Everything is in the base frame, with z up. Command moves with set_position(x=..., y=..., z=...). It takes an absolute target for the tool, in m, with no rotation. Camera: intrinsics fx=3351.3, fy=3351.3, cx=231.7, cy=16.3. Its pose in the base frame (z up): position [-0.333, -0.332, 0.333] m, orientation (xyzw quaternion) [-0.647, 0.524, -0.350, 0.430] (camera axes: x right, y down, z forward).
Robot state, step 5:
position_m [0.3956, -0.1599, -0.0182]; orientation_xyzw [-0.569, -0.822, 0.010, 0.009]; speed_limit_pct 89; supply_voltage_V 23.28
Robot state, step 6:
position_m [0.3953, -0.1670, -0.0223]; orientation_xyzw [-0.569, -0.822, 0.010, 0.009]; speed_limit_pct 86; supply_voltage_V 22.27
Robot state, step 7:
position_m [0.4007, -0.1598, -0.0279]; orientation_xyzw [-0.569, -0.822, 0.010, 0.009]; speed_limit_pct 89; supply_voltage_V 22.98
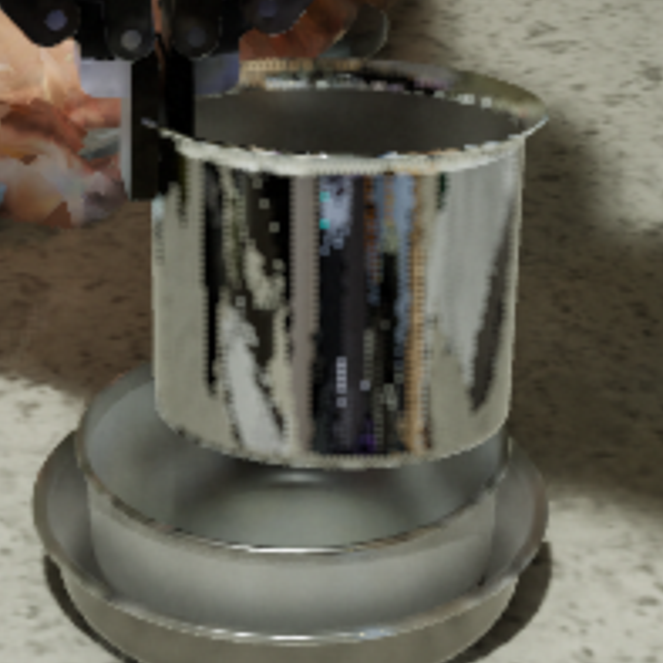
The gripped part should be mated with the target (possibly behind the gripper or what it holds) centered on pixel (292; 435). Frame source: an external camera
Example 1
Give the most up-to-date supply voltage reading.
22.98 V
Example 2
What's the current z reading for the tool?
-0.0279 m
